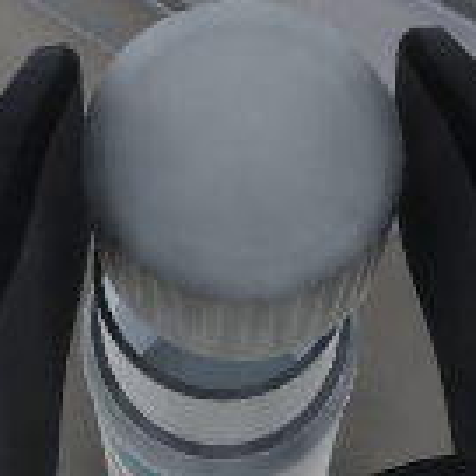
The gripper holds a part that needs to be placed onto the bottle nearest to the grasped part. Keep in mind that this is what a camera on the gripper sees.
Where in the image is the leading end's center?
(239, 204)

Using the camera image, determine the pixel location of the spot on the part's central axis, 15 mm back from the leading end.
(242, 145)

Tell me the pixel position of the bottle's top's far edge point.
(226, 139)

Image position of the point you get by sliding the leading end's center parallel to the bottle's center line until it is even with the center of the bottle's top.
(238, 213)

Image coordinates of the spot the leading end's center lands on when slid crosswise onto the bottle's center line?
(222, 250)

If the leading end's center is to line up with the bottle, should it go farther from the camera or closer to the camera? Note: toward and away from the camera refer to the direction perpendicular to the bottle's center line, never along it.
Closer

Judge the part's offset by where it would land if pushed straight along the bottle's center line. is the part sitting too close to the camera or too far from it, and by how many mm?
too far from the camera, 5.7 mm
